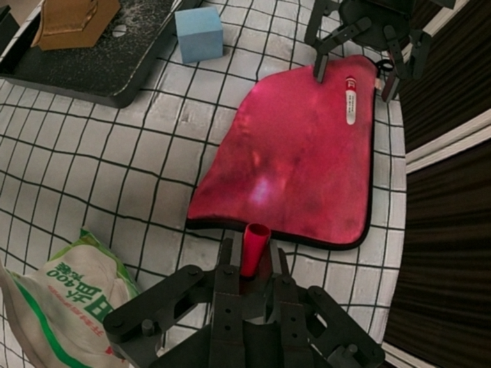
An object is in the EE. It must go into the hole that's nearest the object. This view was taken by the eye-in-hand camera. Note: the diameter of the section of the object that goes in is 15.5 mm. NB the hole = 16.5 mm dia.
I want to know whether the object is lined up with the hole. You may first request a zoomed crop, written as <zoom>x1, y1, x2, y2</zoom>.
<zoom>190, 200, 290, 300</zoom>
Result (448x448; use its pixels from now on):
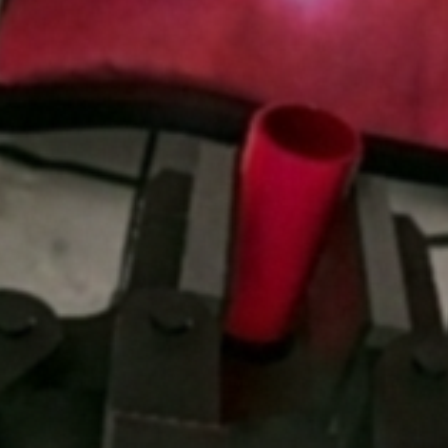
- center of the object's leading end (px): (250,315)
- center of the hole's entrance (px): (246,331)
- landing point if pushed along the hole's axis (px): (245,330)
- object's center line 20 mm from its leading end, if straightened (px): (284,214)
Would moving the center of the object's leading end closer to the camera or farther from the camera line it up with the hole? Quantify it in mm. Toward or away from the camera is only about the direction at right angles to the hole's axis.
0.2 mm closer
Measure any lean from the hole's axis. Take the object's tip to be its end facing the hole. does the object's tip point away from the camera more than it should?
yes
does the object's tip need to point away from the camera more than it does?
no
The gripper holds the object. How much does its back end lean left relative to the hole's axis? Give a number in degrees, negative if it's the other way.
1
